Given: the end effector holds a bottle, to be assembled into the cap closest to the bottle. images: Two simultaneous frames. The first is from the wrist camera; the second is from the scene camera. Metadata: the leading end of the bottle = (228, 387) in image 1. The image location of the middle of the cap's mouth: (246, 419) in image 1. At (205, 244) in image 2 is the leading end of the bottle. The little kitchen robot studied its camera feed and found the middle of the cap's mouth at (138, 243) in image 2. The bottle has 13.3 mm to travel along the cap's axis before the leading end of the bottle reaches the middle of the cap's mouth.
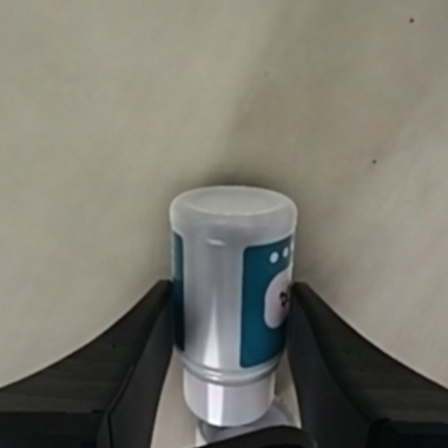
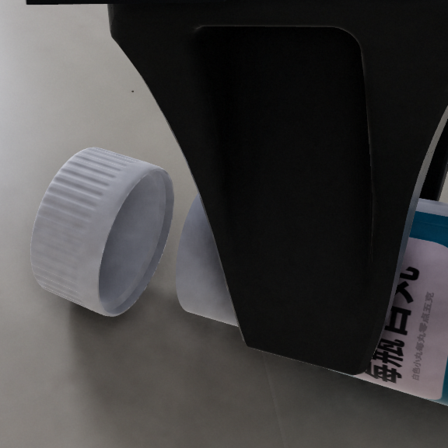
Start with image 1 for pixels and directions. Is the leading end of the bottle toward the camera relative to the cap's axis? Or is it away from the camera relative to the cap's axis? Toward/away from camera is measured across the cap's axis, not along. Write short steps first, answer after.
Image 1: leading end at (228, 387), cap at (246, 419)
Image 2: leading end at (205, 244), cap at (138, 243)
Let g be the gap along the axis, d the offset away from image 1's camera, and s the offset to the right in image 1
s ≈ -6.7 mm
In image 1 it looks 8.9 mm out along the axis: 0.77 g + 0.64 d + 0.02 s = 8.9
In image 2 it looks -4.9 mm across the axis (down is positive): 0.86 d + 0.5 s = -4.9
Solving: g = 13.2 mm, d = -1.8 mm
Answer: toward
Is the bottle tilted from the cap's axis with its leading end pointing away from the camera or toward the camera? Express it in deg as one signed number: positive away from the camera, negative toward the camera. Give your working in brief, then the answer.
If it were straight, the bottle would be seen about 54° from end-on
It's seen about 47° from end-on
Its rear end leans 54 - 47 = 7° toward the camera, so its leading end points away from the camera
Answer: 7
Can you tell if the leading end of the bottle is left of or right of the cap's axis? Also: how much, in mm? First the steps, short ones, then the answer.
Leading end at (228, 387), cap at (246, 419)
Gap along the axis ≈ 13.3 mm
Pushed straight in, it lands at (228, 421)
Its miss has a component of 18.7 px left
Scale that way ≈ 2.81 px/mm
Offset = 18.7 / 2.81 = 6.7 mm
Answer: left, 6.7 mm
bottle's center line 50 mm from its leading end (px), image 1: (232, 255)
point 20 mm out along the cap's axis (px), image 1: (248, 368)
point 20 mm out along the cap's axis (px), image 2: (221, 273)
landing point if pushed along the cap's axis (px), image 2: (152, 225)
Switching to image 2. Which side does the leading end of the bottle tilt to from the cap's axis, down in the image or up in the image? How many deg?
down, 6°
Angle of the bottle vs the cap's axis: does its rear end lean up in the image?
yes
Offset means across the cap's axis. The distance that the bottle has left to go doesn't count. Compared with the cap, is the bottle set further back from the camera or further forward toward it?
Further back
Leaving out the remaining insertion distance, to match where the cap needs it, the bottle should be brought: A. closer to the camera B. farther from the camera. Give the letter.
A
